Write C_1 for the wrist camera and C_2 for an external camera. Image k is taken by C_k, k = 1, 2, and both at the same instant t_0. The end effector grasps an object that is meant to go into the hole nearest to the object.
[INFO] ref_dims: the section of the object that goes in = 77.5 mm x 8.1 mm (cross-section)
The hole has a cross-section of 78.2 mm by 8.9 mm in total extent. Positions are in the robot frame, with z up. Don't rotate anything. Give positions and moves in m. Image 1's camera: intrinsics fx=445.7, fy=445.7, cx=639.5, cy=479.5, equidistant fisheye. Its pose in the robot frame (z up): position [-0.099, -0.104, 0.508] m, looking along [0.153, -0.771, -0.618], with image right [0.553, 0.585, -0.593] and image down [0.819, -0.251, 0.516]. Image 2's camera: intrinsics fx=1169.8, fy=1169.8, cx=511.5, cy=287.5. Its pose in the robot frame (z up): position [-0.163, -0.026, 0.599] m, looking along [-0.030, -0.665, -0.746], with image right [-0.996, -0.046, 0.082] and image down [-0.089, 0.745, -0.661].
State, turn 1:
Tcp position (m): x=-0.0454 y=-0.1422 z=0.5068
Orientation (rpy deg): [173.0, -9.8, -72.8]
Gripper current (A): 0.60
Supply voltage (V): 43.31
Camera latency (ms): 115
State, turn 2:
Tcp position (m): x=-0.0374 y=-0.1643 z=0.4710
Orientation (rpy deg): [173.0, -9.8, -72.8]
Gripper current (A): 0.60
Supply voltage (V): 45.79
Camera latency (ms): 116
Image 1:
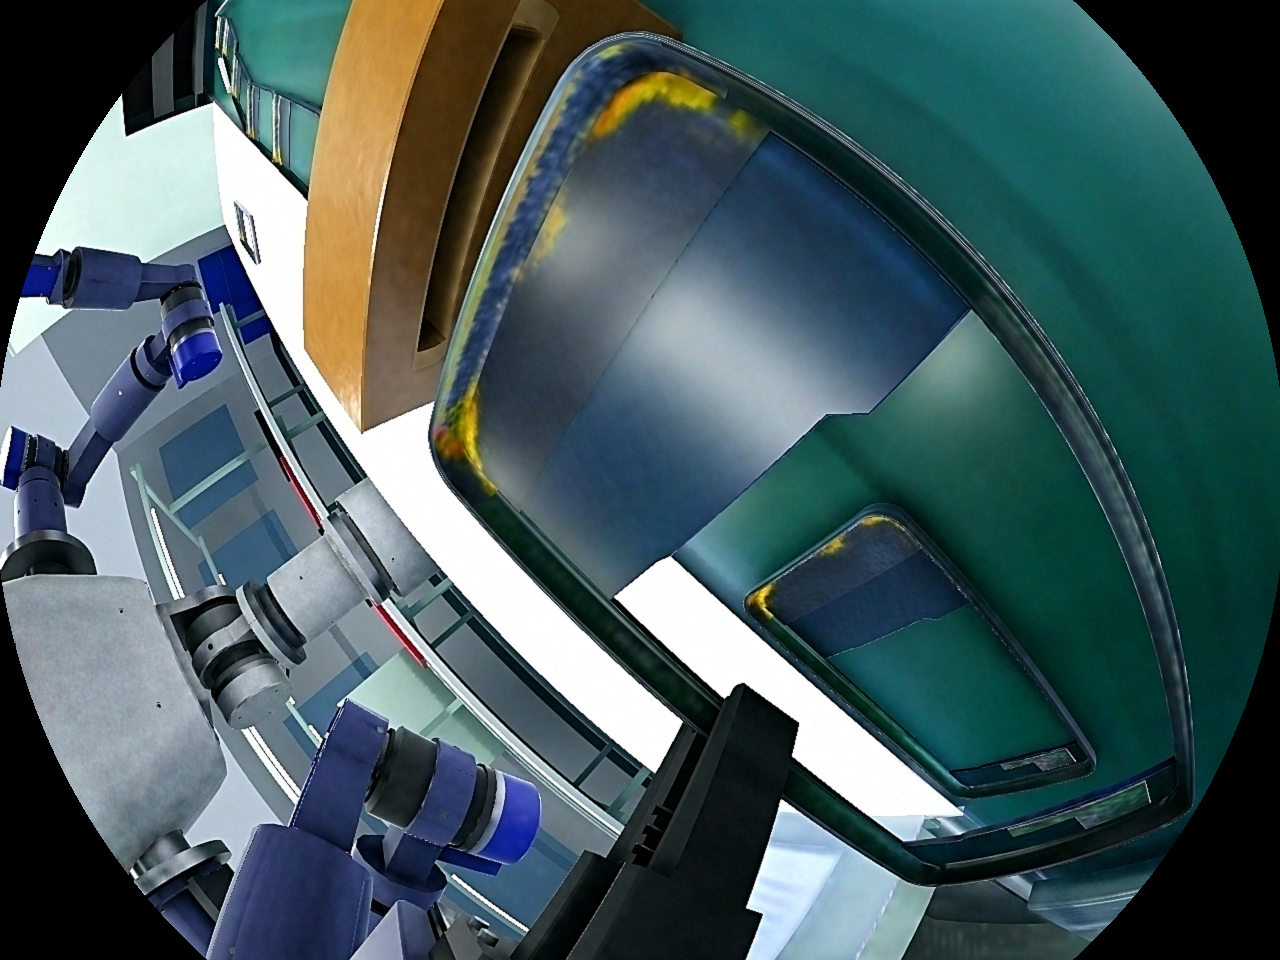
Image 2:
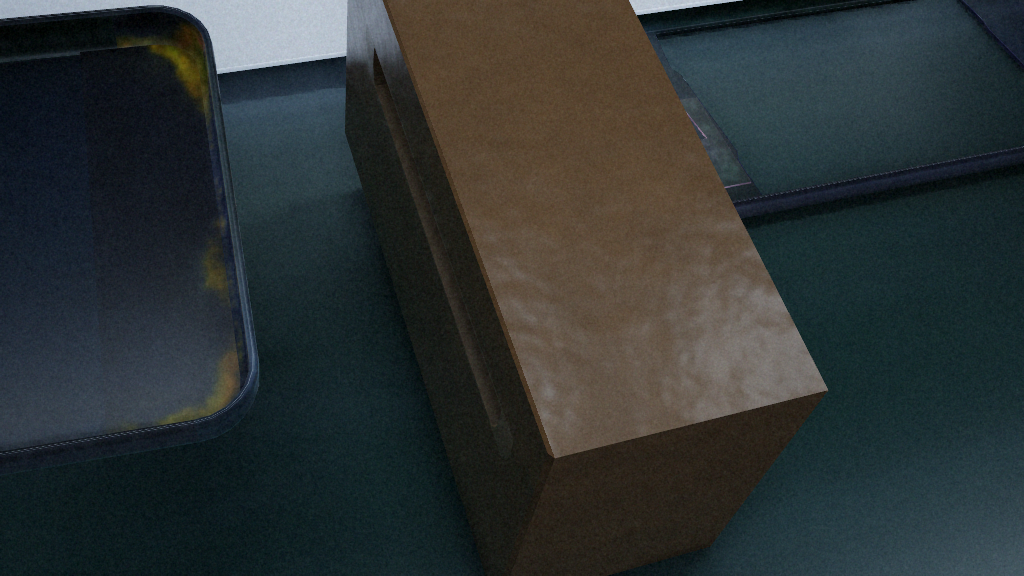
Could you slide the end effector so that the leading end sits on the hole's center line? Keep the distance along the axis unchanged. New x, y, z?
x=-0.0361 y=-0.1675 z=0.4532

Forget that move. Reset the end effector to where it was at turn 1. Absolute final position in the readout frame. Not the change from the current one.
x=-0.0454 y=-0.1422 z=0.5068

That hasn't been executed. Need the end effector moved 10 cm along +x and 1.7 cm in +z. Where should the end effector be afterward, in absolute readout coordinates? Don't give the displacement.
x=0.0626 y=-0.1643 z=0.4880
